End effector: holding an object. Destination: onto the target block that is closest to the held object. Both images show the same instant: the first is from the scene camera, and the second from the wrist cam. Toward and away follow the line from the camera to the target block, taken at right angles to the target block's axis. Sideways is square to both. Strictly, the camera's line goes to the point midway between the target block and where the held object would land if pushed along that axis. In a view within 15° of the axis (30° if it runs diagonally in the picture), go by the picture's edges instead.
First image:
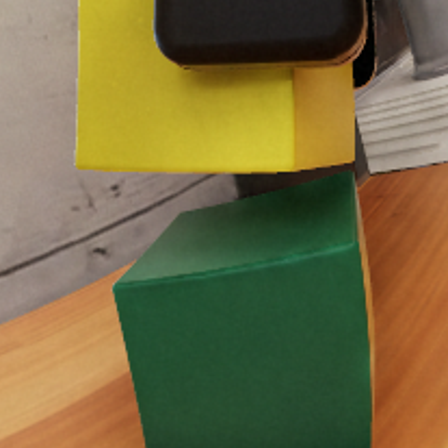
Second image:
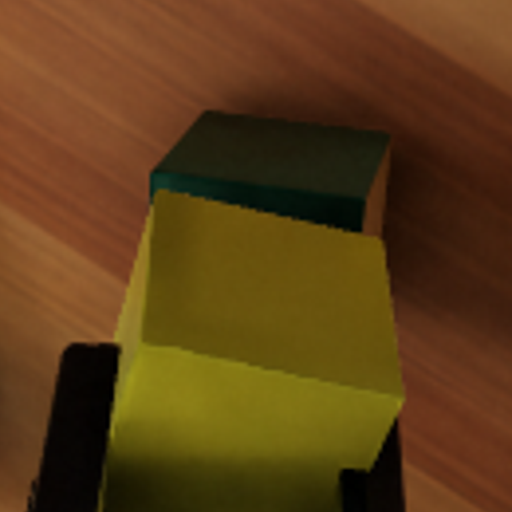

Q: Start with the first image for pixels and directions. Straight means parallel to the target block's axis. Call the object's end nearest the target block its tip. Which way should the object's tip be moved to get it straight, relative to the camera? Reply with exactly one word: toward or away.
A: away

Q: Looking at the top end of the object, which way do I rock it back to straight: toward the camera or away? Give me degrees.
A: Toward the camera, 10°

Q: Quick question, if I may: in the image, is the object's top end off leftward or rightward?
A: It is off 15° rightward.

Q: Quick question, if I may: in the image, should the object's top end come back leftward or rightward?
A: It should come back 15° leftward.

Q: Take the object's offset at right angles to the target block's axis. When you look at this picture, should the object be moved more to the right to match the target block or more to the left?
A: right

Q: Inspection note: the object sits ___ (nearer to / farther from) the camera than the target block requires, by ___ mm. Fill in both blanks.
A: Farther from, 1.0 mm

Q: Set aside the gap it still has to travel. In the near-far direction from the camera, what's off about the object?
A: It's too far from the camera.
